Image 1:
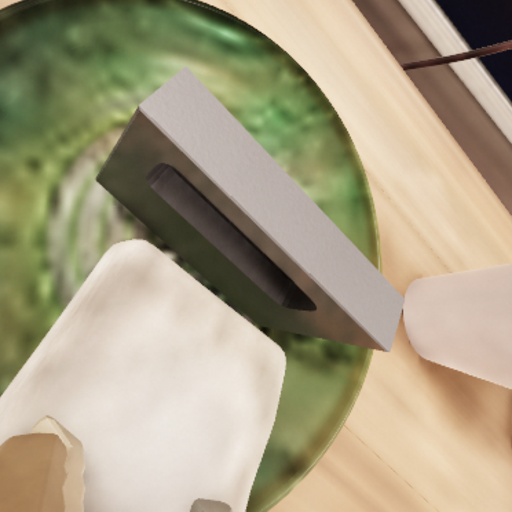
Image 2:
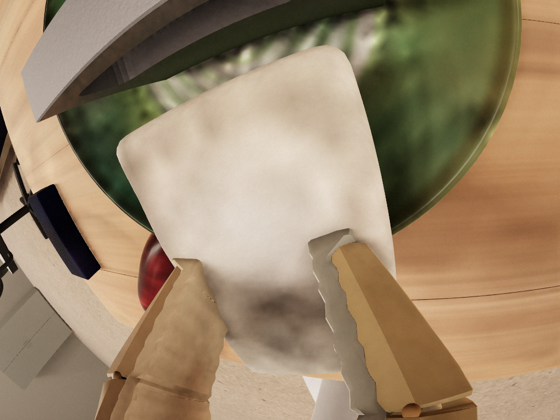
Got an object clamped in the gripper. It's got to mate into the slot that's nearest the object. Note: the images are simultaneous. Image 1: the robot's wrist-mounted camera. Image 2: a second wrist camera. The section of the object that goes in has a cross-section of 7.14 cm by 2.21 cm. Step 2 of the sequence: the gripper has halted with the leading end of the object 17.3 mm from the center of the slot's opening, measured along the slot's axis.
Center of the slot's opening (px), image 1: (232, 244)
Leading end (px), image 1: (211, 298)
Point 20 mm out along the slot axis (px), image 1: (198, 295)
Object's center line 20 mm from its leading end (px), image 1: (180, 361)
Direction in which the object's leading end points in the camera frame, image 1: [0.41, -0.72, 0.56]
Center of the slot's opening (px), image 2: (170, 42)
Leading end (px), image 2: (212, 90)
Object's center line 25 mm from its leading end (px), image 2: (245, 173)
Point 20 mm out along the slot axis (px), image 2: (192, 108)
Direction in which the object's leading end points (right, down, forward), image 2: [-0.34, -0.88, -0.34]
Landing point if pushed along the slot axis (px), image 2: (193, 33)
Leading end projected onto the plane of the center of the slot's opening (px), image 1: (238, 256)
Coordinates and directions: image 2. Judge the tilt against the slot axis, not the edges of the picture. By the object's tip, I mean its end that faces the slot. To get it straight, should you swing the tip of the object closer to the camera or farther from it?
closer
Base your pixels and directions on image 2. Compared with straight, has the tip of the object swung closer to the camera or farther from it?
farther
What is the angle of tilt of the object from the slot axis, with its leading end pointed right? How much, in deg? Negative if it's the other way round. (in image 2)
-2
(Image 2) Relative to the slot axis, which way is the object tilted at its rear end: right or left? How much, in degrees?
Right, 2°
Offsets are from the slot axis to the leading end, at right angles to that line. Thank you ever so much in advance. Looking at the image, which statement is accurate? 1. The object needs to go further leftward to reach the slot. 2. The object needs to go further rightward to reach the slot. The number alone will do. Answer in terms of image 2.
1
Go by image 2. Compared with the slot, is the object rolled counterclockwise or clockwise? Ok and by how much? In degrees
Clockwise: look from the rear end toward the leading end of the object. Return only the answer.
Clockwise, 8°
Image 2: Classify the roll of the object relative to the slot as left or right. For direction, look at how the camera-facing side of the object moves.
Right
